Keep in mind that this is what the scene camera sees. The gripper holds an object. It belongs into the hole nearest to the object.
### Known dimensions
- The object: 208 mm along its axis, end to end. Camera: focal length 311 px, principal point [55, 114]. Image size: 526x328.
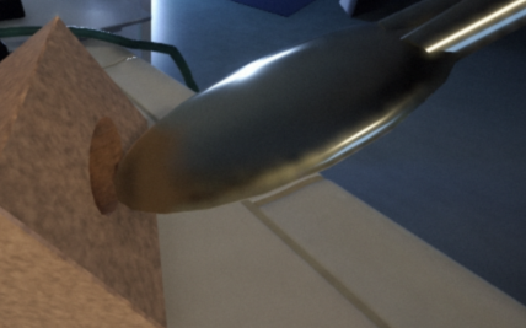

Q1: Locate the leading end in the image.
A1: [113, 185]

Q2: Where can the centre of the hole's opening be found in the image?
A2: [107, 159]

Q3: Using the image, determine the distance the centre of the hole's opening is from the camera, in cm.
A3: 8.2 cm

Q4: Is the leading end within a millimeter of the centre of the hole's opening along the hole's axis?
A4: yes

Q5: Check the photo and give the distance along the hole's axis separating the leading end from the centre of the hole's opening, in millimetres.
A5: 0

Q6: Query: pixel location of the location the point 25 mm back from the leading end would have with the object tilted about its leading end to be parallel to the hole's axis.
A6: [215, 146]

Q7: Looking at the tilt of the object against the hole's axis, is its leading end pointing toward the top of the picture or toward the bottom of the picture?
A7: down

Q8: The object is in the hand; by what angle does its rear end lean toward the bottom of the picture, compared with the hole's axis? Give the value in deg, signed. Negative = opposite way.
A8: -5

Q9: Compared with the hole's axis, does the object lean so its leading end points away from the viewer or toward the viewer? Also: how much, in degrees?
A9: 4° away

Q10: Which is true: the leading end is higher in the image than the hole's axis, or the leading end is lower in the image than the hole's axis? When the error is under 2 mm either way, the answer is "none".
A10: lower

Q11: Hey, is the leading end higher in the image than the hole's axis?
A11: no

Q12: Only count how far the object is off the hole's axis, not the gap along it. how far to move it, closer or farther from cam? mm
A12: farther, 3 mm

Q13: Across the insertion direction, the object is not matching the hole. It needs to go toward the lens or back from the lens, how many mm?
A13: Back from the lens, 3 mm.
